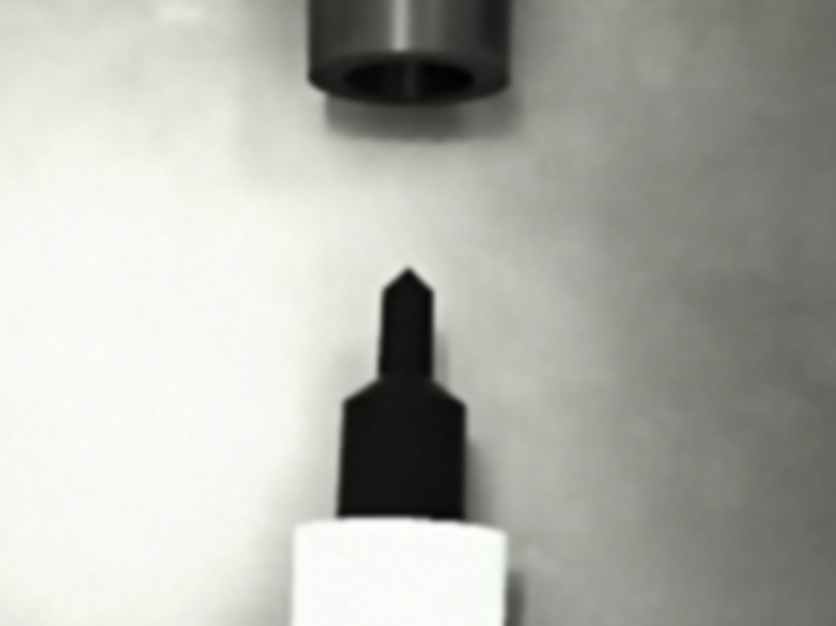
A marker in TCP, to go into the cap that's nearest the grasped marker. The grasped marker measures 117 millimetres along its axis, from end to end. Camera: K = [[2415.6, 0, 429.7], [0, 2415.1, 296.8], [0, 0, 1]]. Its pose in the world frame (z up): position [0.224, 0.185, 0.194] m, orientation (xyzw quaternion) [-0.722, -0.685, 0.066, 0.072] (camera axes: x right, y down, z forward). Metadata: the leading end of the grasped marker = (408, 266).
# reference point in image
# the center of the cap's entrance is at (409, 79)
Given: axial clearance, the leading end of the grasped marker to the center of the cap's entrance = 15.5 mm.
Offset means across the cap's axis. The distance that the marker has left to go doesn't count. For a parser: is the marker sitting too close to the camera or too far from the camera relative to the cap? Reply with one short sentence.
It is too close to the camera.
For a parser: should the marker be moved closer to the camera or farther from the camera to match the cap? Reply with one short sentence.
It should be moved farther from the camera.
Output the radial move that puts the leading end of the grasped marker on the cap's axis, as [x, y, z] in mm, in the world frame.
[0.0, -0.1, -1.6]
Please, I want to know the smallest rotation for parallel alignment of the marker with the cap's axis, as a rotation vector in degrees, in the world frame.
[0, 3, 1]
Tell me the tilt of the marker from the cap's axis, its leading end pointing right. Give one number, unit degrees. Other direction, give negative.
1.1
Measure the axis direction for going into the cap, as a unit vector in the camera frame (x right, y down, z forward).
[0.01, -0.98, 0.19]
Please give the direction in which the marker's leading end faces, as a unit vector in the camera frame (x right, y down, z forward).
[0.03, -0.97, 0.24]
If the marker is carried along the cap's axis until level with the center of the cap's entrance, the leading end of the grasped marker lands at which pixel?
(410, 73)
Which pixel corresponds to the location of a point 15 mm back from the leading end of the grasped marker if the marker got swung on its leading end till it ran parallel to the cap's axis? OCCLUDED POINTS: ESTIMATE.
(406, 458)
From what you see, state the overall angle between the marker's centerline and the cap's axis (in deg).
3.3
